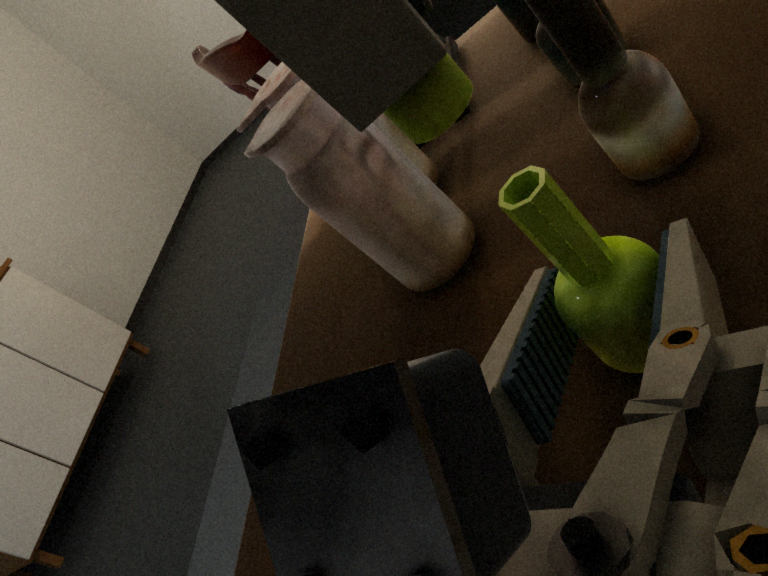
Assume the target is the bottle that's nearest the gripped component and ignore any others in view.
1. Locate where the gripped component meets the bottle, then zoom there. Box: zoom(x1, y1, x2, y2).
zoom(330, 30, 570, 270)
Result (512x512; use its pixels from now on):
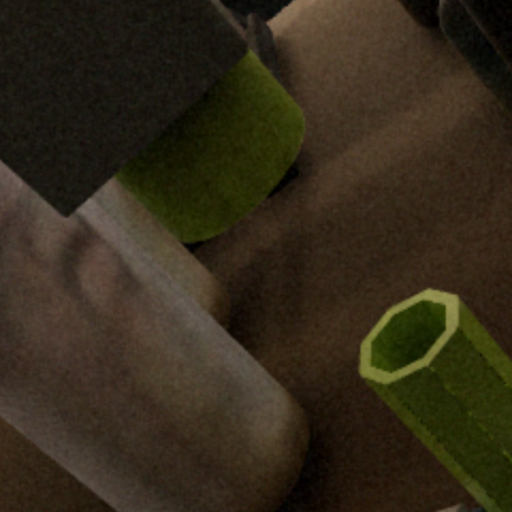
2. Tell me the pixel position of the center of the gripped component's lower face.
(240, 178)
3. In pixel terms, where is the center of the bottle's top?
(406, 335)
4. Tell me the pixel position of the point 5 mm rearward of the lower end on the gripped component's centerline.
(206, 142)
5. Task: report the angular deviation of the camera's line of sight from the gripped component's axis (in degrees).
67.9°
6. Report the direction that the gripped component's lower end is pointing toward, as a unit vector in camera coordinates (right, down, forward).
[0.69, 0.54, 0.49]
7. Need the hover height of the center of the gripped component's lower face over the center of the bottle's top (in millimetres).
26.5 mm
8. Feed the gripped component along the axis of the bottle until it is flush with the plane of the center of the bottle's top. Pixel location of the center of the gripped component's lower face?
(394, 348)
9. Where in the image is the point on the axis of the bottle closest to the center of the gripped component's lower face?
(253, 164)
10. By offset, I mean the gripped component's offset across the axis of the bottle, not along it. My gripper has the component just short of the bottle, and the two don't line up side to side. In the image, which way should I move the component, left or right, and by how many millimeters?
Right, 1.8 mm
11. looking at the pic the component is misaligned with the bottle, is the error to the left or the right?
to the left
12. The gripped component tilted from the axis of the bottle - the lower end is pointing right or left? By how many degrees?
Right, 0.4°
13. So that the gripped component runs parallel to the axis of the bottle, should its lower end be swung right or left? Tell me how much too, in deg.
Left, 0.4°
